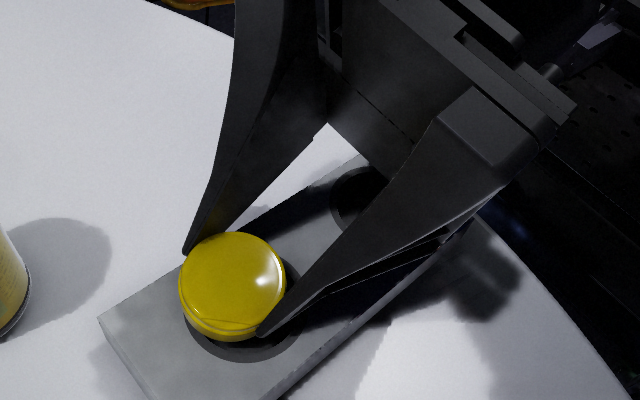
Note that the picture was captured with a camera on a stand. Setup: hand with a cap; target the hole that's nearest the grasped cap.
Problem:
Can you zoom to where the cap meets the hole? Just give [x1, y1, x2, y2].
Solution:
[100, 170, 330, 400]
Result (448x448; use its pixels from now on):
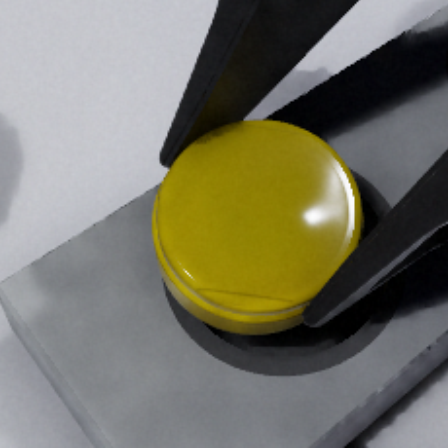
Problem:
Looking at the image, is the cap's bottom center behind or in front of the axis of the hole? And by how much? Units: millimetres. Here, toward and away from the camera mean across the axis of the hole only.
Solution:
2.1 mm behind
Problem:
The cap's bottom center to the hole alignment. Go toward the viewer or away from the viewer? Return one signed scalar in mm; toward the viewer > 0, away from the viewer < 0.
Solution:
2.1
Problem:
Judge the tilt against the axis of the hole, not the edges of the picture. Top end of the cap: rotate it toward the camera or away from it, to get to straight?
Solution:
Away
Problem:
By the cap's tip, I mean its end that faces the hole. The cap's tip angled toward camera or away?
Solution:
away
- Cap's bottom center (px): (256, 236)
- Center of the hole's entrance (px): (287, 256)
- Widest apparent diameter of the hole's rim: 210 px
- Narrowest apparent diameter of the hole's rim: 191 px
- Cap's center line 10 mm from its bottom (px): (260, 219)
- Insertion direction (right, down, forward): [-0.15, 0.60, 0.79]
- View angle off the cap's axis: 20 degrees
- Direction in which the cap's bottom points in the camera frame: [-0.22, 0.49, 0.85]
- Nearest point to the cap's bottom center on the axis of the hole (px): (287, 247)
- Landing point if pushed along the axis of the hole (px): (255, 245)
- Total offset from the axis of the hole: 6.8 mm
